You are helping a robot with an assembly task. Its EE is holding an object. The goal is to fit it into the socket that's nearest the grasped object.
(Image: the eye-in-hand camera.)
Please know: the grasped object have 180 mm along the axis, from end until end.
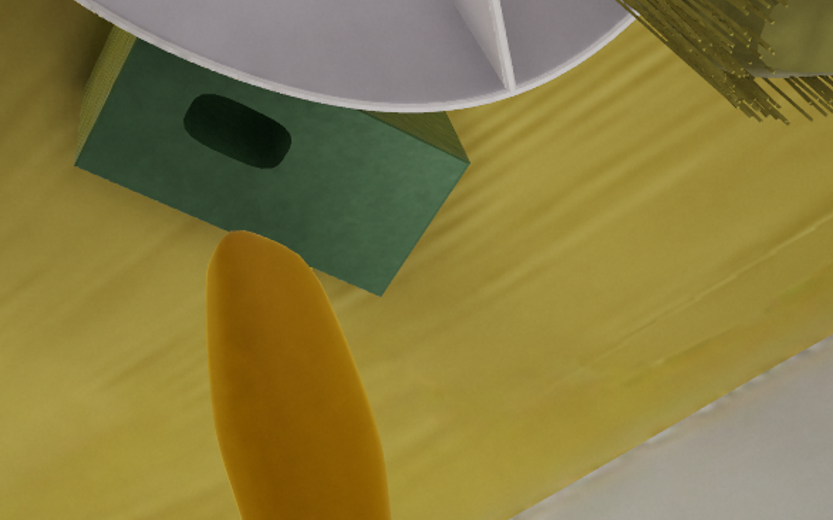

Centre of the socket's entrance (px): (238, 132)
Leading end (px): (258, 248)
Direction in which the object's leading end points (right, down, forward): [-0.13, -0.56, 0.82]
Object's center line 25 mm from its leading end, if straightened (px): (270, 336)
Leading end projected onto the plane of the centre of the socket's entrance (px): (236, 100)
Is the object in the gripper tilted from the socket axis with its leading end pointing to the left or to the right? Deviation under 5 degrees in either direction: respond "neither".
neither
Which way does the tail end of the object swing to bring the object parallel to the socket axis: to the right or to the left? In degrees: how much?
2 degrees left
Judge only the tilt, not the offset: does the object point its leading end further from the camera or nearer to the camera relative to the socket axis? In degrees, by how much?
1 degree nearer
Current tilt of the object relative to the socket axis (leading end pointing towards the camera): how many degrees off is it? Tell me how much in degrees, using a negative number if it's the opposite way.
1
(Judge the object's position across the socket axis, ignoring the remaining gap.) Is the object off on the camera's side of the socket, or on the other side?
the camera's side
